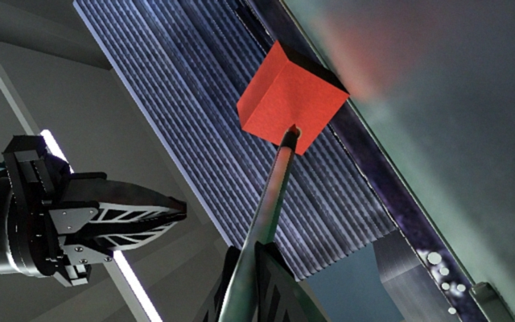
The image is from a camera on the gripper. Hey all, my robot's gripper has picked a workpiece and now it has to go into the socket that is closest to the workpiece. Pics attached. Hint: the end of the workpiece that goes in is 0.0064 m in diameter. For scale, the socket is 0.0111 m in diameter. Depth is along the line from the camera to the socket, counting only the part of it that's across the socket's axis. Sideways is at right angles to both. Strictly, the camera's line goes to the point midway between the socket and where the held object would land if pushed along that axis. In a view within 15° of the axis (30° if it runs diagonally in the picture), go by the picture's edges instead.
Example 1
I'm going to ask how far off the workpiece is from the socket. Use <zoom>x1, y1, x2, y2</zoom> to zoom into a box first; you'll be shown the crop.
<zoom>260, 60, 360, 160</zoom>
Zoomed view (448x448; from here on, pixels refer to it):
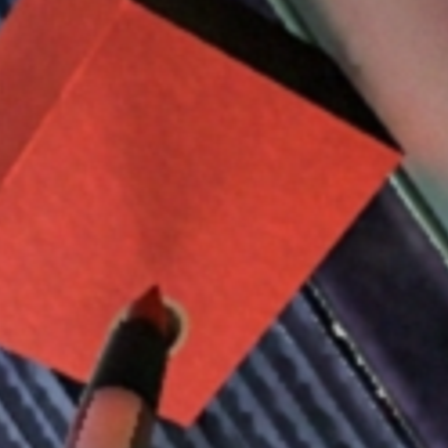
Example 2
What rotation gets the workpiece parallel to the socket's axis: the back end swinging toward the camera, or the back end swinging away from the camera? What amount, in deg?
away, 19 deg
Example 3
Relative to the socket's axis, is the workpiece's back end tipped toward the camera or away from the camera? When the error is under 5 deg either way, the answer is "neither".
toward
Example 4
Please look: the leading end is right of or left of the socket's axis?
right
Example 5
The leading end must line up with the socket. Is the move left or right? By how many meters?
left, 0.0038 m
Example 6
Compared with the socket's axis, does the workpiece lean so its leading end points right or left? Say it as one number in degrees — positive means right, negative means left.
13
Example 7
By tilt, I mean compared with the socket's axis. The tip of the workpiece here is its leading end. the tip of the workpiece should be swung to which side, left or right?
left
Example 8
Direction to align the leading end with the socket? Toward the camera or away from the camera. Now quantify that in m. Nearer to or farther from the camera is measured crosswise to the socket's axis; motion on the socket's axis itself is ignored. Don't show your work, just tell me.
away, 0.0085 m
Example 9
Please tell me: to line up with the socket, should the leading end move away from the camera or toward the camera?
away
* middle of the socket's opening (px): [148, 331]
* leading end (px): [155, 287]
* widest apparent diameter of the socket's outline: 67 px
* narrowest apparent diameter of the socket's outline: 53 px
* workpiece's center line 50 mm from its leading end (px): [118, 410]
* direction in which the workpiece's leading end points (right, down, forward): [0.19, -0.43, 0.88]
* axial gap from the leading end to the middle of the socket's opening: 0.0011 m
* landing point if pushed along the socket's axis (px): [154, 283]
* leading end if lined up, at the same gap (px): [150, 334]
